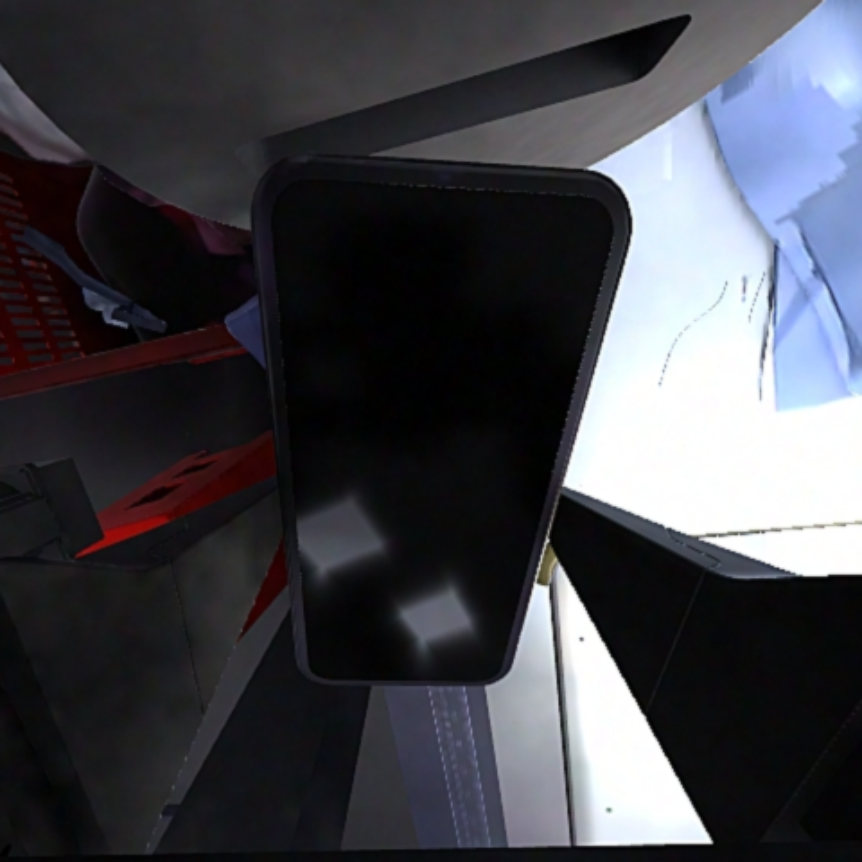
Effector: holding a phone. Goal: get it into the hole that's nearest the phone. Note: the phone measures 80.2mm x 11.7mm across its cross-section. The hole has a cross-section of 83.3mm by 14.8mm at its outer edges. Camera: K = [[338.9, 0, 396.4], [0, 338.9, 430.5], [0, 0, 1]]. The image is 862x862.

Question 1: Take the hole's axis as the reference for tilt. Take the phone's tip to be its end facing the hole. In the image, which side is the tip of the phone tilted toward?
Right

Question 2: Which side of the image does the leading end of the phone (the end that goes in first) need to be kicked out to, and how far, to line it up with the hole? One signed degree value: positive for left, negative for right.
15°

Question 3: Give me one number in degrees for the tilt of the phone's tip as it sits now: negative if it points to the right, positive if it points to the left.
-15°

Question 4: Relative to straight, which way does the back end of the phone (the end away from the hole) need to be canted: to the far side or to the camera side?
Camera side

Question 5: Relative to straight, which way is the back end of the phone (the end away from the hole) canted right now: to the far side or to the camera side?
Far side

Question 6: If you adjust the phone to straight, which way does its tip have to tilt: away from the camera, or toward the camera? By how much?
Away from the camera, 7 degrees
